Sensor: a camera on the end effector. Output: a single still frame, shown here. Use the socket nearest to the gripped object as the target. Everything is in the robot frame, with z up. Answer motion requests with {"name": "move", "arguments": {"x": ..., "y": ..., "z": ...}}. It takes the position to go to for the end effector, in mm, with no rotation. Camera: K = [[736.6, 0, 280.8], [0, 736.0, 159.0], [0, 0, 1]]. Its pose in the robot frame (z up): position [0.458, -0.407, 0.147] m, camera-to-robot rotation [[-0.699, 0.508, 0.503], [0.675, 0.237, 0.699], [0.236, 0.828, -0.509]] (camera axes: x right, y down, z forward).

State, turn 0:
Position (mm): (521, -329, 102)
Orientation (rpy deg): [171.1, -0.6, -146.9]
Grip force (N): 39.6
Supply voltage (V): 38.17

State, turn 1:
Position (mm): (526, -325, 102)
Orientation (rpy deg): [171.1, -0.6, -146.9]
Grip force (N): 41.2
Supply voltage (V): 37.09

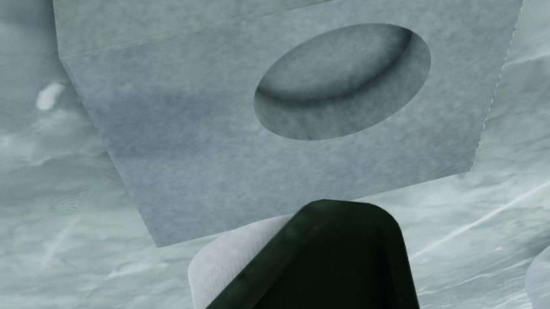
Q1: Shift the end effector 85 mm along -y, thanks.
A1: {"name": "move", "arguments": {"x": 526, "y": -410, "z": 102}}
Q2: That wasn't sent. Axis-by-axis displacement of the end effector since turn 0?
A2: (5, 4, 0)
